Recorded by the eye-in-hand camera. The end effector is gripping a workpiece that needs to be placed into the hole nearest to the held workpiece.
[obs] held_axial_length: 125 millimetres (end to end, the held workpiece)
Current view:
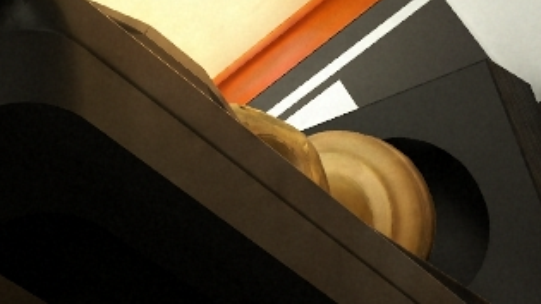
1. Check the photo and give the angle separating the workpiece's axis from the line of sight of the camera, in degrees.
21.3 degrees
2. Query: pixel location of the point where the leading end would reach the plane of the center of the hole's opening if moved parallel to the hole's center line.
(401, 223)
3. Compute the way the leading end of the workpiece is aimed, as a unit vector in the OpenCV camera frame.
[0.53, 0.21, 0.82]
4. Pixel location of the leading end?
(349, 221)
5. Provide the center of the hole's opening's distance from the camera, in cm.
23.3 cm
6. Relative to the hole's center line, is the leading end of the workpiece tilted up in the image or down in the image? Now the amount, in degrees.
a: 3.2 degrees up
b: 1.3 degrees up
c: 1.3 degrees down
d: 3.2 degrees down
d
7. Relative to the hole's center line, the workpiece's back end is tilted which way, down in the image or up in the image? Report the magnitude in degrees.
Up, 3.2 degrees
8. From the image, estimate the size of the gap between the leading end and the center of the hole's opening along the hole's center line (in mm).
33.1 mm
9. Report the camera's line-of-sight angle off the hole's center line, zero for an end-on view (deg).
18.5 degrees
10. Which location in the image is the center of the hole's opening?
(400, 223)
